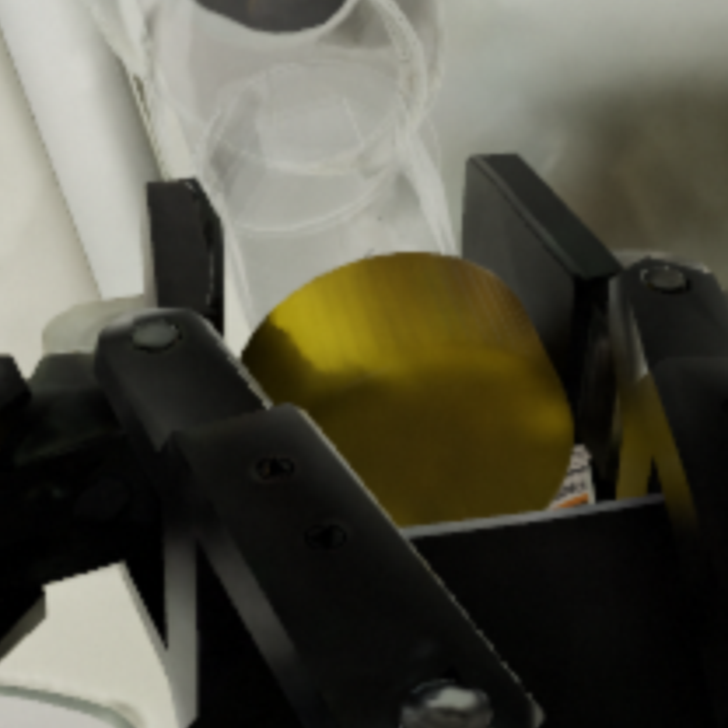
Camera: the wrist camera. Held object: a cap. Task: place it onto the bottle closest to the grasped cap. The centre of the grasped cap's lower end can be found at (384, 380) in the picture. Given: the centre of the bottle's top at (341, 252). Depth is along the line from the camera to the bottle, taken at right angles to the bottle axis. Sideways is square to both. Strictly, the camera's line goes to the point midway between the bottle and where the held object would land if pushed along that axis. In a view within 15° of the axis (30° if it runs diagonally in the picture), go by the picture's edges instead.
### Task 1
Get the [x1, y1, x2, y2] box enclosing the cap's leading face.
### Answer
[230, 249, 532, 493]
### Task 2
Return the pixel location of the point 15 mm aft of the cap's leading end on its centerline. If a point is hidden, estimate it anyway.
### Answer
(416, 472)
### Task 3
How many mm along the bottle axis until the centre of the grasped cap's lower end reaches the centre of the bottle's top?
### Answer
17.4 mm
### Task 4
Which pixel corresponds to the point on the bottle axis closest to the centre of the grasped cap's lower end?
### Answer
(368, 338)
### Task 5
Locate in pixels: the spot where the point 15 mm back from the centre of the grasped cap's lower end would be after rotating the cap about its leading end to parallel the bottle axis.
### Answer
(412, 469)
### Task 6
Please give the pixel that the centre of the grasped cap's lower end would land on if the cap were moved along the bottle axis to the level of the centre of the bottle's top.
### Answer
(356, 293)
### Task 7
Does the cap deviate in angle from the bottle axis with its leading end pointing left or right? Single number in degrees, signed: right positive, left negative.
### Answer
-1
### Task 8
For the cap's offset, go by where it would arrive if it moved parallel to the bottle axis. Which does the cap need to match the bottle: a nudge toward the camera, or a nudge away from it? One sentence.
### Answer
It needs a nudge toward the camera.
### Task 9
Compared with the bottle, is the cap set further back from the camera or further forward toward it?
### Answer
Further back
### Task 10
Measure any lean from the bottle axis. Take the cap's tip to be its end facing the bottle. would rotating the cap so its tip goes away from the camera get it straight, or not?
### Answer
yes
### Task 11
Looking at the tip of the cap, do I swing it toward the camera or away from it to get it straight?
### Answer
Away
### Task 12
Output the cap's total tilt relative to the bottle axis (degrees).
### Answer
3°
